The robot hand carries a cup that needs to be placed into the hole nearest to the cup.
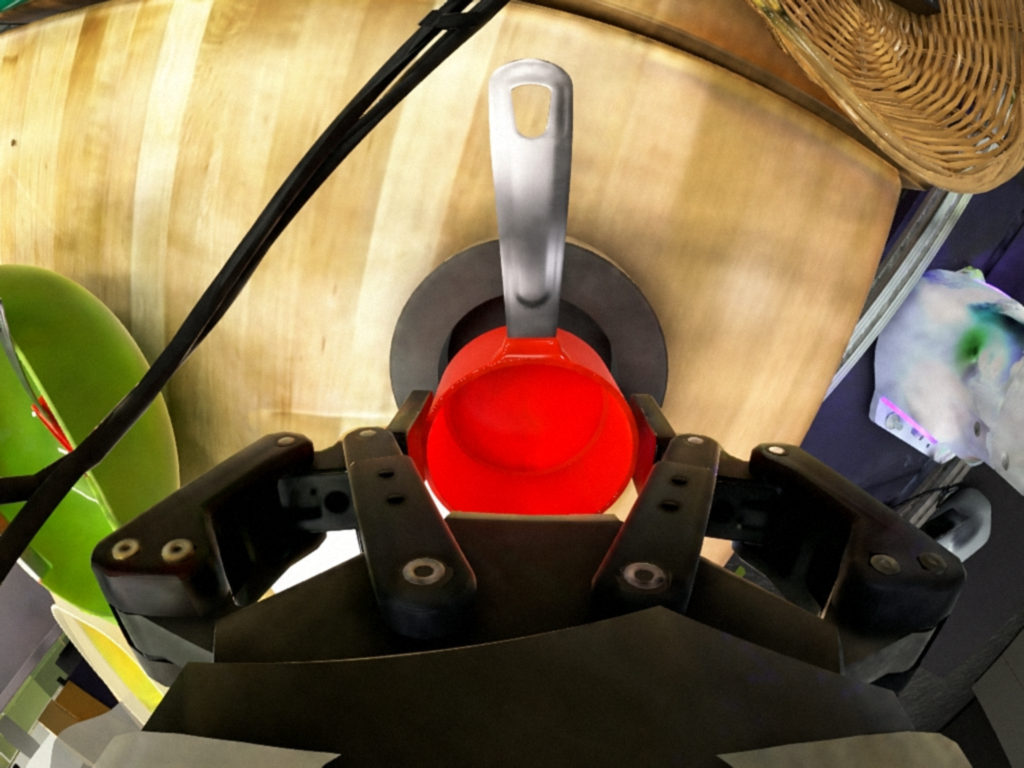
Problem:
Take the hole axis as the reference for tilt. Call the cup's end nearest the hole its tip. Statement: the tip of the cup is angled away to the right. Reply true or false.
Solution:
false
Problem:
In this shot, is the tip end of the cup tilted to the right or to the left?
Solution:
It's tilted to the left.
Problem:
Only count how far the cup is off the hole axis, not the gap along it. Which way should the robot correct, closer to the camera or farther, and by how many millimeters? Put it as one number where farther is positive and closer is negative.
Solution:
-4 mm
